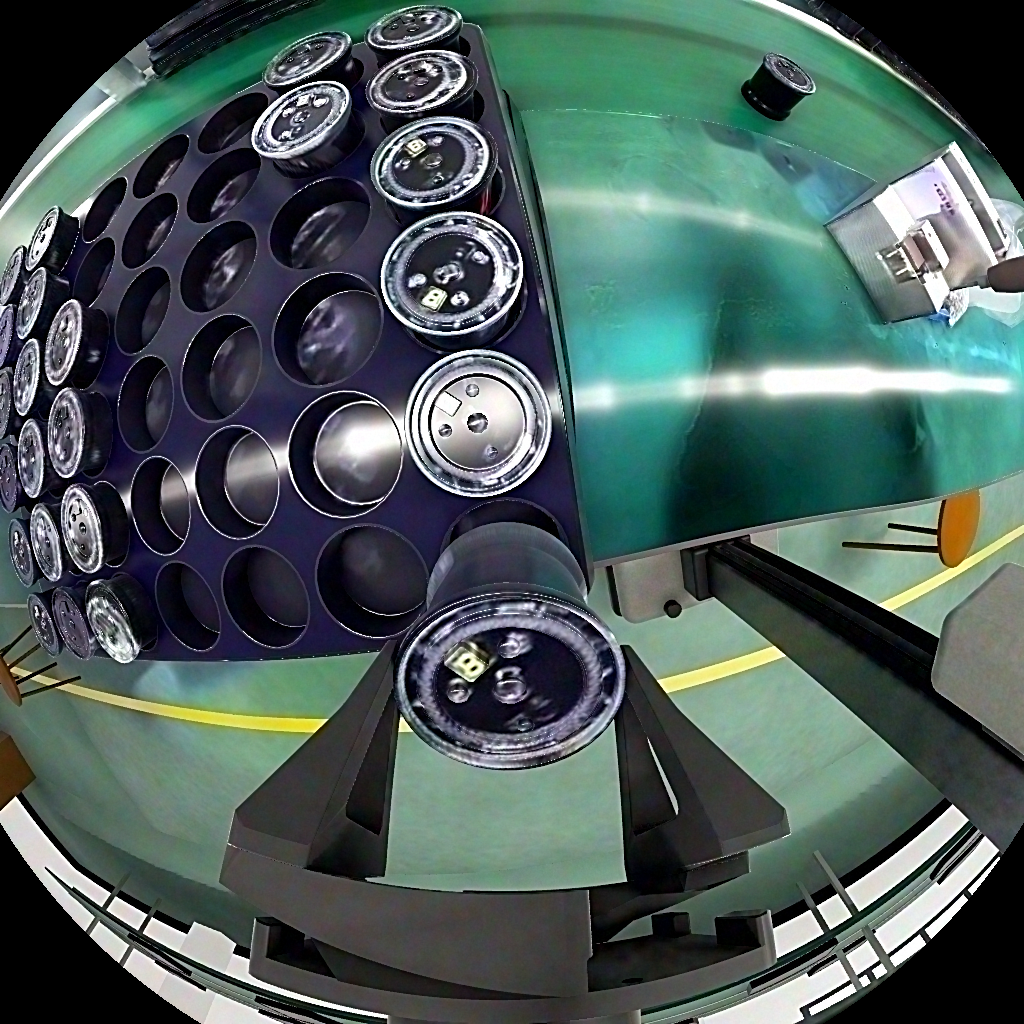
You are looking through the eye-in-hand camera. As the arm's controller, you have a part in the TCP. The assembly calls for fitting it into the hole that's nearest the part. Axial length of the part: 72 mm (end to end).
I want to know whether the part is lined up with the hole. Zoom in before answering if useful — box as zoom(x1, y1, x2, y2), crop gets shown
zoom(370, 440, 710, 780)
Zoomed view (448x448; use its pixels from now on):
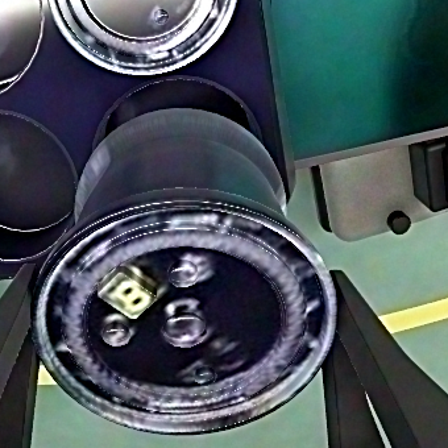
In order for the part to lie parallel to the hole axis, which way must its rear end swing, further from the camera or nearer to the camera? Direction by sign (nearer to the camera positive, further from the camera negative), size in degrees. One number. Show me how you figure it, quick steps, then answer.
If it were straight, the part would be seen about 22° from end-on
It's seen about 26° from end-on
Its rear end leans 26 - 22 = 4° further from the camera, so its leading end points nearer to the camera
So: 4
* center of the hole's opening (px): x=177, y=159
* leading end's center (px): x=180, y=204
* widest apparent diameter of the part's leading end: 201 px
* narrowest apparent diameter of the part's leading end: 180 px
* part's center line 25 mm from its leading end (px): x=181, y=239
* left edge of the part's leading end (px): x=79, y=206
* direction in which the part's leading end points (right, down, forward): [-0.03, -0.24, 0.97]
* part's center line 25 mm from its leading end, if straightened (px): x=181, y=235
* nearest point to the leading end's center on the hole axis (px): x=179, y=206
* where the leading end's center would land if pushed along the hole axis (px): x=178, y=159
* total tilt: 4°
